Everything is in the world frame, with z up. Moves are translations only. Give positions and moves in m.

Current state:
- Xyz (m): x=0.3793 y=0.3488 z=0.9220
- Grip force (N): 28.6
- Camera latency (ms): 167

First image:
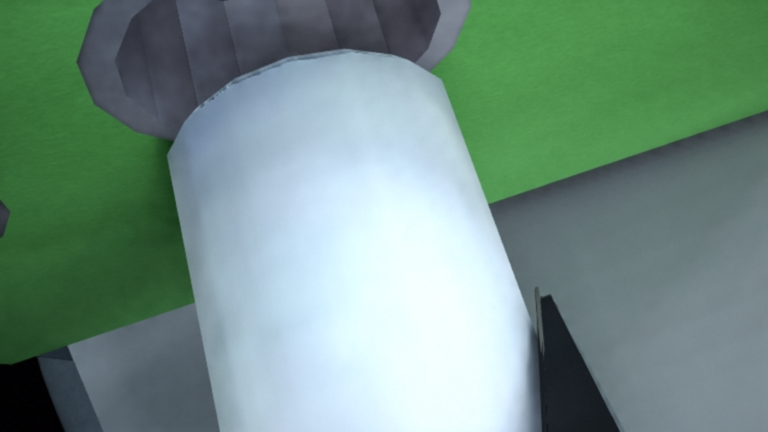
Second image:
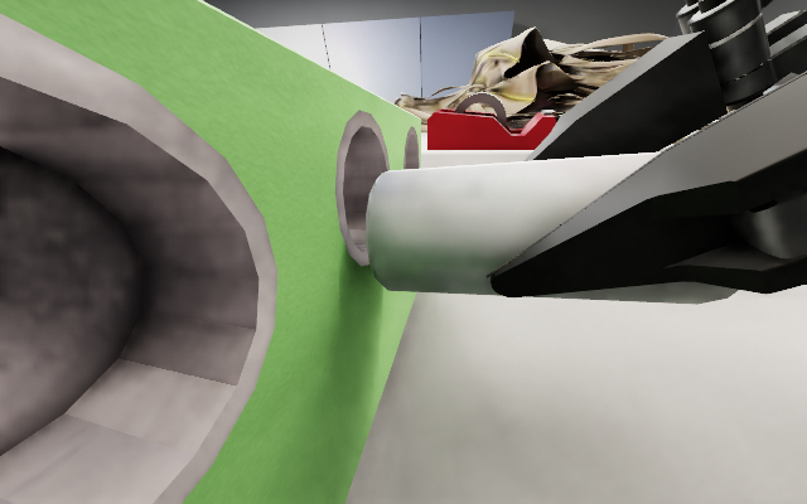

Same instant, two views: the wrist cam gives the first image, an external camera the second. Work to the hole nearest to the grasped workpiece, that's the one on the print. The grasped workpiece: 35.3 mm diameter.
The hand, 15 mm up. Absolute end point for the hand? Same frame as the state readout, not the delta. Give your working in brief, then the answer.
Now at x=0.3793 y=0.3488 z=0.9220
Move by x=0.0000 y=0.0000 z=0.0150
x: 0.3793 + 0.0000 = 0.3793
y: 0.3488 + 0.0000 = 0.3488
z: 0.9220 + 0.0150 = 0.9370
Answer: x=0.3793 y=0.3488 z=0.9370
